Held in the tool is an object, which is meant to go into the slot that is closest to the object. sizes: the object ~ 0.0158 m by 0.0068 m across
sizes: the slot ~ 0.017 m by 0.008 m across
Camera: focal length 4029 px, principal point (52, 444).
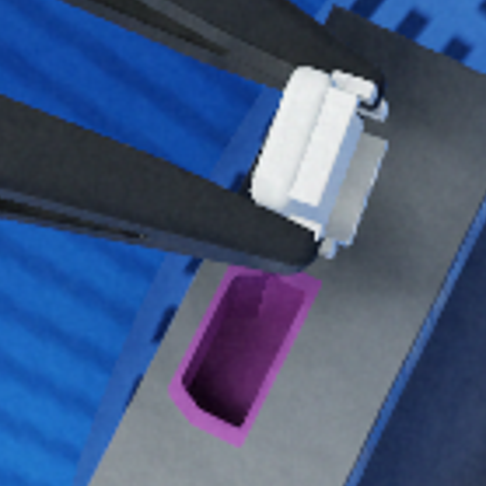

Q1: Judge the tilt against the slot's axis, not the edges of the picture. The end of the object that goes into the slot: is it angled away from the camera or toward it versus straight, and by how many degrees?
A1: Away from the camera, 13°
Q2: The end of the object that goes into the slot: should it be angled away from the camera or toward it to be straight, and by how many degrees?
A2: Toward the camera, 13°
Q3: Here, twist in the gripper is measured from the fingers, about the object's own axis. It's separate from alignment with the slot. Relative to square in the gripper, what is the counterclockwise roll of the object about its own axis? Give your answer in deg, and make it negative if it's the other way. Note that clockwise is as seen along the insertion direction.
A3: 2
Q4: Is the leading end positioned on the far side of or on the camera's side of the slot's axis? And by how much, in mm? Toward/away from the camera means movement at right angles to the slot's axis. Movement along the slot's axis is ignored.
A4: far side, 6.6 mm
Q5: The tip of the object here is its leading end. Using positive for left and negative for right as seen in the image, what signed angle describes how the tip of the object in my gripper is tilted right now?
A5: -11°
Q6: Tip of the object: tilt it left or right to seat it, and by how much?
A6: Left by 11°
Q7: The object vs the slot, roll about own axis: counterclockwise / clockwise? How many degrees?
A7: counterclockwise, 4°
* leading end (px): (338, 185)
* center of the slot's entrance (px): (240, 344)
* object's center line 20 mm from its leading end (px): (309, 146)
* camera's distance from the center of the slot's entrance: 42.9 cm
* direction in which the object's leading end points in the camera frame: [0.20, 0.12, 0.97]
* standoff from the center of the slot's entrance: 35.3 mm
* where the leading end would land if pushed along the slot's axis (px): (304, 300)
